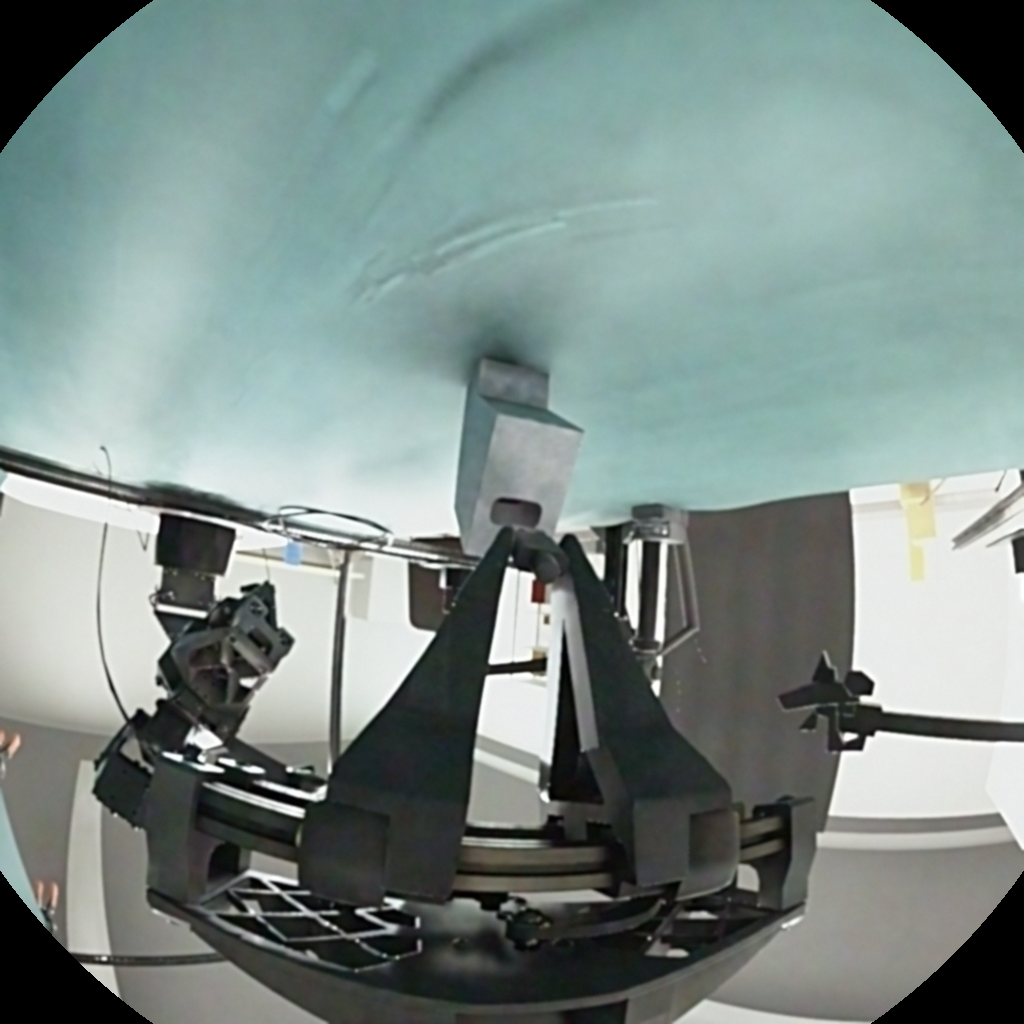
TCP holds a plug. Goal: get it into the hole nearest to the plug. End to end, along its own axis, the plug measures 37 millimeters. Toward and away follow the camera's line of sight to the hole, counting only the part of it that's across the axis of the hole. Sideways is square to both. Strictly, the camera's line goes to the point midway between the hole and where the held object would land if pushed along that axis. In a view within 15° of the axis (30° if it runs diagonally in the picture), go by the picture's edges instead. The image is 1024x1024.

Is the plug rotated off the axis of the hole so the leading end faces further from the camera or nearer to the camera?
further

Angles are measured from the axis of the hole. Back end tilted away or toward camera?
toward

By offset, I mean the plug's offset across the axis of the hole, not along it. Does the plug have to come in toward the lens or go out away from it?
in

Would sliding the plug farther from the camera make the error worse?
Yes

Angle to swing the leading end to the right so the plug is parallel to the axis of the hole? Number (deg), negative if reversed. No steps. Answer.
-0.3

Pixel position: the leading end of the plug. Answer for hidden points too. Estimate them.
[525, 533]

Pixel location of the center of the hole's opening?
[516, 513]

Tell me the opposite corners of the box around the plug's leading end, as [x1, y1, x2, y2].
[506, 523, 545, 543]

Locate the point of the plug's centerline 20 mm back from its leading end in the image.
[535, 552]

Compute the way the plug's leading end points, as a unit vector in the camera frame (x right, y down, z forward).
[-0.11, -0.21, 0.97]

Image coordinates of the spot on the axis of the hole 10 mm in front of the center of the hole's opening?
[523, 526]

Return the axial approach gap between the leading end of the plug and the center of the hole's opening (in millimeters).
4

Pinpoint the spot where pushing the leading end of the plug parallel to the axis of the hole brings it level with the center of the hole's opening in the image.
[522, 528]

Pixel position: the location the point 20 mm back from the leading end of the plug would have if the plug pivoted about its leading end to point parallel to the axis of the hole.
[543, 563]

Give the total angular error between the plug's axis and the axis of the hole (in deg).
12.6
